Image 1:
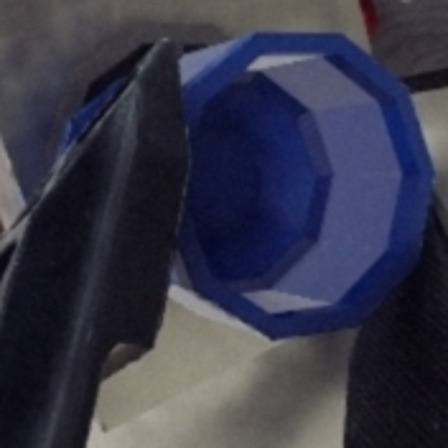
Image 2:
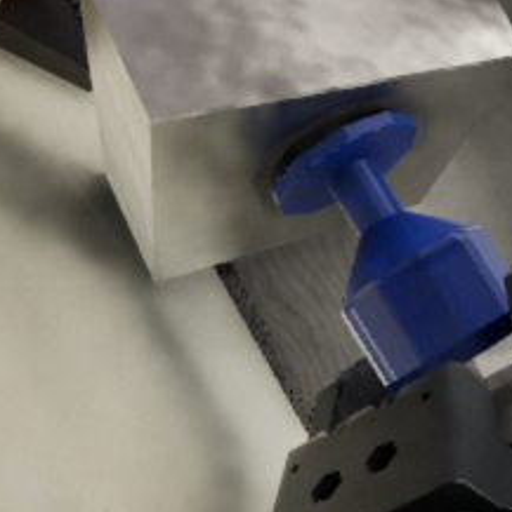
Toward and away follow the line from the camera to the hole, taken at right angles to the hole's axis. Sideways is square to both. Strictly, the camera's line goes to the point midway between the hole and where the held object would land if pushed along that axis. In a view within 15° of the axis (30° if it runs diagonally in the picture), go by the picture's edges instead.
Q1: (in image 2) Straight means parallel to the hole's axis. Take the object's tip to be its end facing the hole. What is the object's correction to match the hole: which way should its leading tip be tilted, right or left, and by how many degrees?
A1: Right, 5 degrees
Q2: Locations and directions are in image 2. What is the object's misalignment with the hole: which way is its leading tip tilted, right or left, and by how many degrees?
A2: Left, 5 degrees
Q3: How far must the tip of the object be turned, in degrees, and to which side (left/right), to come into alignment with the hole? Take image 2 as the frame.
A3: 5 degrees, right
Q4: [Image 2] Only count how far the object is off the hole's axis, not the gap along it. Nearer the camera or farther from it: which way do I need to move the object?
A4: Farther from it.
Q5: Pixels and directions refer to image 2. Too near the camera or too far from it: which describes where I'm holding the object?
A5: Too near the camera.
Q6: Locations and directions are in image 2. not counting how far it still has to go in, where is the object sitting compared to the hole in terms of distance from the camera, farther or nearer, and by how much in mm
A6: nearer, 8.7 mm
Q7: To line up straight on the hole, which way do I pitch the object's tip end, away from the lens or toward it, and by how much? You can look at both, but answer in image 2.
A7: Away from the lens, 6°
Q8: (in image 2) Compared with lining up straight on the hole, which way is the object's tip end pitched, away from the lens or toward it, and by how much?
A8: Toward the lens, 6°
